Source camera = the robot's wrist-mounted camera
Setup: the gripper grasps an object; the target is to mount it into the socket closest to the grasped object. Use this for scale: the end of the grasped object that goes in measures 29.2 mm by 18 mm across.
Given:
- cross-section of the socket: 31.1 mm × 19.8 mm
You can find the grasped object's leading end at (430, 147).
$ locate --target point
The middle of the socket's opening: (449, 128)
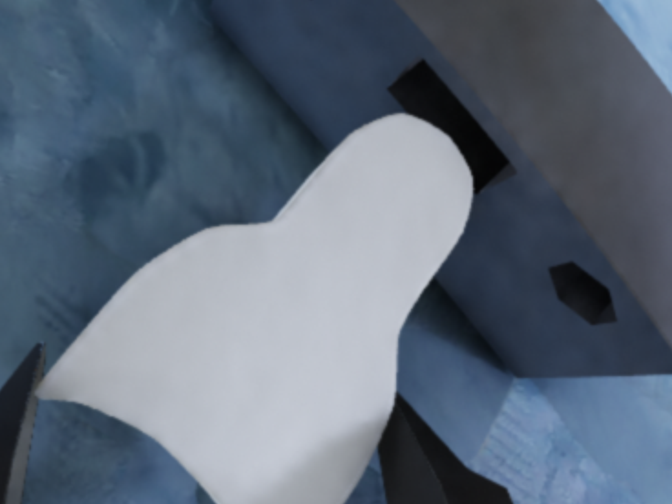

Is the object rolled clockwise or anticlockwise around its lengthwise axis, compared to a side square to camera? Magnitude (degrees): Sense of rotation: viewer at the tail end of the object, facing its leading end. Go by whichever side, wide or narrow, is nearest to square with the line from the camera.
7 deg clockwise
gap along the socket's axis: 7 mm
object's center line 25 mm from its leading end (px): (359, 234)
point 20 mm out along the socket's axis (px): (385, 185)
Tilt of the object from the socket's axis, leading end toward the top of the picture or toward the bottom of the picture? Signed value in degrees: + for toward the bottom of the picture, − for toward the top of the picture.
-8
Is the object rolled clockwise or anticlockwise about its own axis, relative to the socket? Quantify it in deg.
0 deg
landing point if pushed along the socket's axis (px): (450, 128)
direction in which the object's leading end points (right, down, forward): [0.63, -0.72, 0.30]
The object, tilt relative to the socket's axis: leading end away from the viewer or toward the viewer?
away
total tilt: 9 deg
